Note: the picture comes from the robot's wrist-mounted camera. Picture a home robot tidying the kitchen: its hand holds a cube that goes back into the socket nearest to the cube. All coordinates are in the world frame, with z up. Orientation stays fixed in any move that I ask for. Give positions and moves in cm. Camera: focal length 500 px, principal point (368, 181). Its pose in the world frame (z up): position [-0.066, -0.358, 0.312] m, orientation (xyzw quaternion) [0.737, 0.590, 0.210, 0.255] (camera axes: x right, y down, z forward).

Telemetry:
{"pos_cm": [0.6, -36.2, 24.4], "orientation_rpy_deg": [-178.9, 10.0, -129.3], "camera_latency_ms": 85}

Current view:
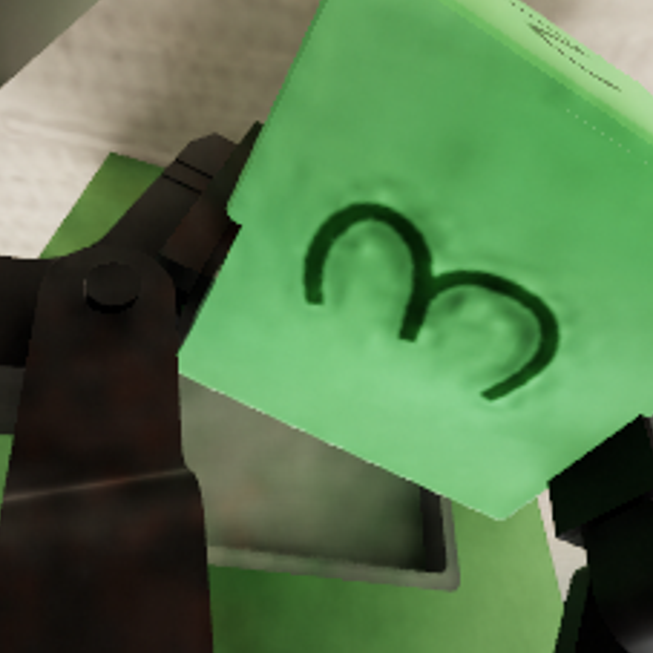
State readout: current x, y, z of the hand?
[0.6, -36.2, 24.4]
